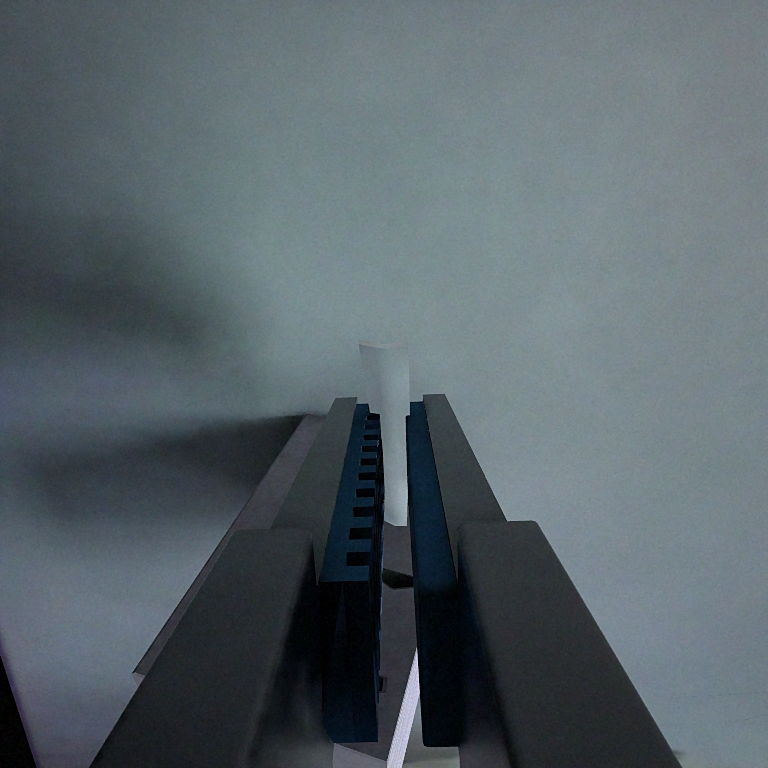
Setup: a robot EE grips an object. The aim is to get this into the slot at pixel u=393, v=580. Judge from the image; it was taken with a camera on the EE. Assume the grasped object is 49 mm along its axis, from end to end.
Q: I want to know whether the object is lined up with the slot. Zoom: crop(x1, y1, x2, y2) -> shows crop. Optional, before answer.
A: crop(240, 350, 510, 620)
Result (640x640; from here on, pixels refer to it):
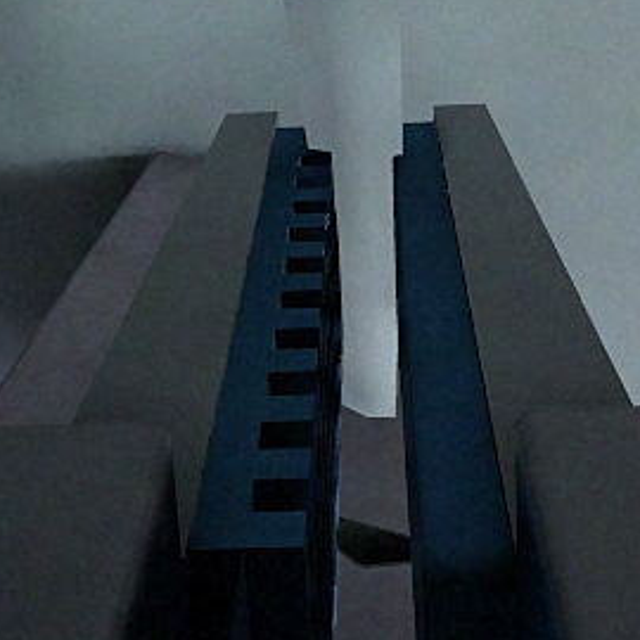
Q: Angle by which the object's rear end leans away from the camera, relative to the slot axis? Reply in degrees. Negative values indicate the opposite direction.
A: -13
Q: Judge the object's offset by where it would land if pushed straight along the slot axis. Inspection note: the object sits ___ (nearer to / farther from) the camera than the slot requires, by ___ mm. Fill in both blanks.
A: Farther from, 7.6 mm
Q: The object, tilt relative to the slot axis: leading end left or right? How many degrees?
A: Right, 3 degrees
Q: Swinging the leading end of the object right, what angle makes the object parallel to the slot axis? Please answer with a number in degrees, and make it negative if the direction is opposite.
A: -3
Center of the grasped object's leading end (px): (366,408)
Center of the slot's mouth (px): (365,545)
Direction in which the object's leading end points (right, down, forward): [0.05, 0.66, 0.75]
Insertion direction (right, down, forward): [-0.02, 0.81, 0.58]
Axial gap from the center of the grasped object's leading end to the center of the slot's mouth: 7.7 mm
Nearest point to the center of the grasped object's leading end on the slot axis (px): (368,485)
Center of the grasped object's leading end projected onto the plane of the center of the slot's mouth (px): (363,468)
